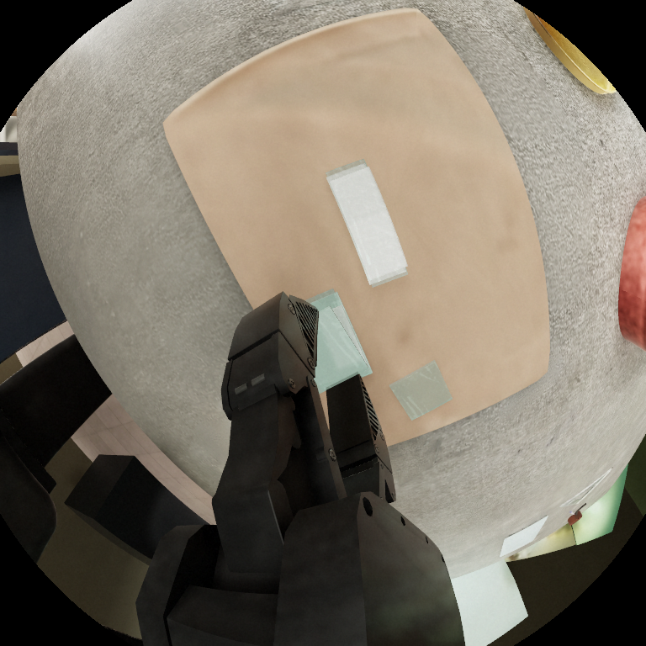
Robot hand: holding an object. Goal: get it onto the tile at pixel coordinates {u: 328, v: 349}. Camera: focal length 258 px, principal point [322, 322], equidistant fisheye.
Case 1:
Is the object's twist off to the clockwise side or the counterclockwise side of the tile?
counterclockwise
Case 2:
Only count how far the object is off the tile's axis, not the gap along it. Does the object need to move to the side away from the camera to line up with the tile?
Yes
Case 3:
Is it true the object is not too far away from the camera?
Yes
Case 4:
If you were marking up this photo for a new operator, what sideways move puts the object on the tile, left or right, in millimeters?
Right, 4 mm
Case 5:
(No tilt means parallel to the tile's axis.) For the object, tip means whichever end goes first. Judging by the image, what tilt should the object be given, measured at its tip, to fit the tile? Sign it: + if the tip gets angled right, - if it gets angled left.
3.4°
